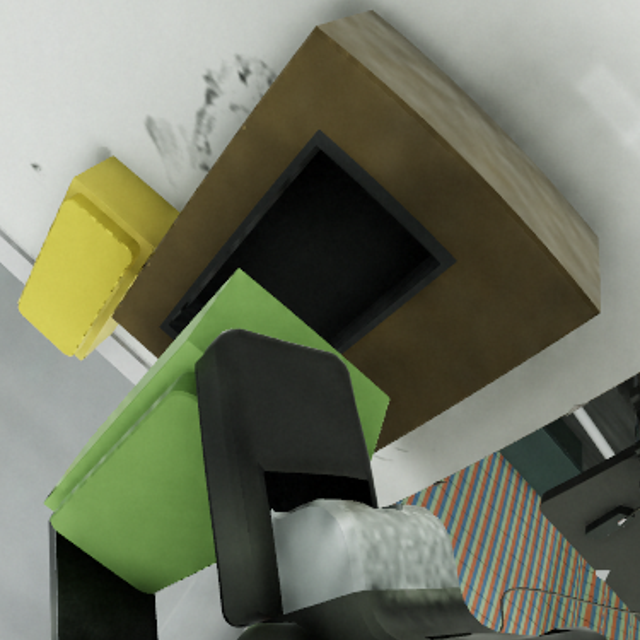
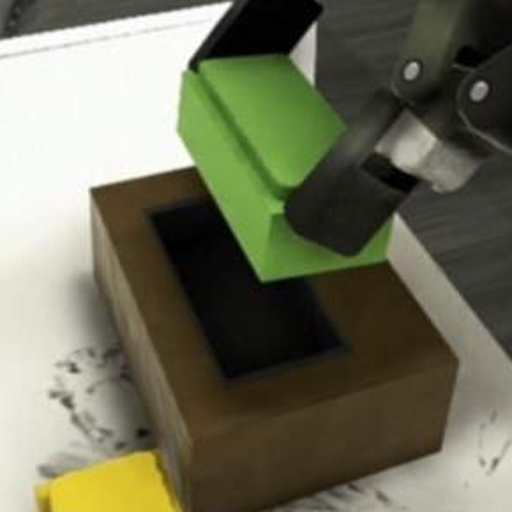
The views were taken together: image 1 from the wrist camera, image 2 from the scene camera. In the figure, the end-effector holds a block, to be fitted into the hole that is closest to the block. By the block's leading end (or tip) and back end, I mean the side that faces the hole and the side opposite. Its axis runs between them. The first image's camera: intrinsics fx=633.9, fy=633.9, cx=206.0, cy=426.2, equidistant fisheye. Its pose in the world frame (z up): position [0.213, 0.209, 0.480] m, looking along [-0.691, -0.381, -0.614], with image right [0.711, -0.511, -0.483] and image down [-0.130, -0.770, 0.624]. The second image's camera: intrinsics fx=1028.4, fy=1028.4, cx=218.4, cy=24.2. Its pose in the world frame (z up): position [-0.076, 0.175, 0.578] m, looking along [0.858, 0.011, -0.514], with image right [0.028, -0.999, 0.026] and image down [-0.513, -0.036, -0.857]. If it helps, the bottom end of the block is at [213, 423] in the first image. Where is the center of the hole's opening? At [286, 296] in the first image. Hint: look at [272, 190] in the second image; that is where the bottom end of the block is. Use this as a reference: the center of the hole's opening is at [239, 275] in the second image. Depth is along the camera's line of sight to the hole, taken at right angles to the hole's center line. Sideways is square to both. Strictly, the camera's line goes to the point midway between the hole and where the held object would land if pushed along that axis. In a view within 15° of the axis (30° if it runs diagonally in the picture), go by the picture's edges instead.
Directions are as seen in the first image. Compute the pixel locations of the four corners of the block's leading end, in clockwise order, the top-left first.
[238, 267], [390, 398], [196, 524], [87, 441]
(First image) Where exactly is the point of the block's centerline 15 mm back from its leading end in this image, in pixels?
[180, 480]
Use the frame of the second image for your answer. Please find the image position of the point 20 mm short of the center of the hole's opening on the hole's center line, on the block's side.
[241, 221]
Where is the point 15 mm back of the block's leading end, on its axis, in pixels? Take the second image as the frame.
[279, 142]
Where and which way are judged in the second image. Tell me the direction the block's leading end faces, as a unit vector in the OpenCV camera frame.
[-0.10, 0.89, 0.45]
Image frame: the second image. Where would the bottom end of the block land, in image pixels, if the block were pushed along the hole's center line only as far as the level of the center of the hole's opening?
[265, 288]
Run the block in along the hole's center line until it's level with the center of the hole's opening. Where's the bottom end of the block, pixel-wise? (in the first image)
[285, 328]
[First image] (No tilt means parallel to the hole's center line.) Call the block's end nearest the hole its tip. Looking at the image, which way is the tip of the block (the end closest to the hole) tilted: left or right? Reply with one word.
left
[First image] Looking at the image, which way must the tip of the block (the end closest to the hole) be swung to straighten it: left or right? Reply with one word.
right
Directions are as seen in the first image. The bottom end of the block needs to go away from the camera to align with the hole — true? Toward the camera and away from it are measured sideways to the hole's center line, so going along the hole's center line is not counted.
no
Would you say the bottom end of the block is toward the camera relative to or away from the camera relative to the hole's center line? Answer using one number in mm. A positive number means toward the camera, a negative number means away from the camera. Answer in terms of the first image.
-7.3
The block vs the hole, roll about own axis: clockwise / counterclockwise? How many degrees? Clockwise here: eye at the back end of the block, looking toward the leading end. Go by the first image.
clockwise, 1°
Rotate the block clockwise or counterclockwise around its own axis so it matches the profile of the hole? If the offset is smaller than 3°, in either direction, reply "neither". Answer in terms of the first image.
neither
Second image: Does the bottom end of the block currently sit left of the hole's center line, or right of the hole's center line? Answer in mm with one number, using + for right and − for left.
7.5
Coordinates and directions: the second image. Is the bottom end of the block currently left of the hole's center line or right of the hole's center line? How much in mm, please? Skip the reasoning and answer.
right, 7.5 mm
